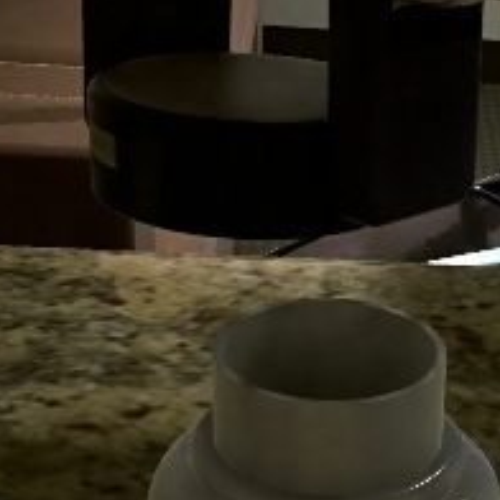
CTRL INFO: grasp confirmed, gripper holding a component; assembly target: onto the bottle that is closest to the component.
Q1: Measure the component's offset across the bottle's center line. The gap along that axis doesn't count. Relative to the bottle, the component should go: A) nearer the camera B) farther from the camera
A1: A
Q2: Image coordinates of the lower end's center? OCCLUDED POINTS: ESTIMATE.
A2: [250, 192]
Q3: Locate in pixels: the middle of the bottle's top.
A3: [330, 348]
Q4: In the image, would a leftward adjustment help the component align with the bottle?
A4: No
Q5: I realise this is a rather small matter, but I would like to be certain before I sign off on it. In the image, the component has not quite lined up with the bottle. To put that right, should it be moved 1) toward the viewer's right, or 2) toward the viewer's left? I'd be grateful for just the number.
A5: 1
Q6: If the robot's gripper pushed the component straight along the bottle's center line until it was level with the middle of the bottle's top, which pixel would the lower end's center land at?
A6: [252, 323]
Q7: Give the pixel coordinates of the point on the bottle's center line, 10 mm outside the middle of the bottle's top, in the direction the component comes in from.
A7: [331, 281]
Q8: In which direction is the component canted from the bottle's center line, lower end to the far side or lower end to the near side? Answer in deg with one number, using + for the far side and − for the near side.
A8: -5
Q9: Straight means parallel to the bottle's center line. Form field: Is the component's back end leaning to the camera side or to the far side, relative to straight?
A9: The back end leans 5° to the far side.
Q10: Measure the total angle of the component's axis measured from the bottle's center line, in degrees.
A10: 5 deg
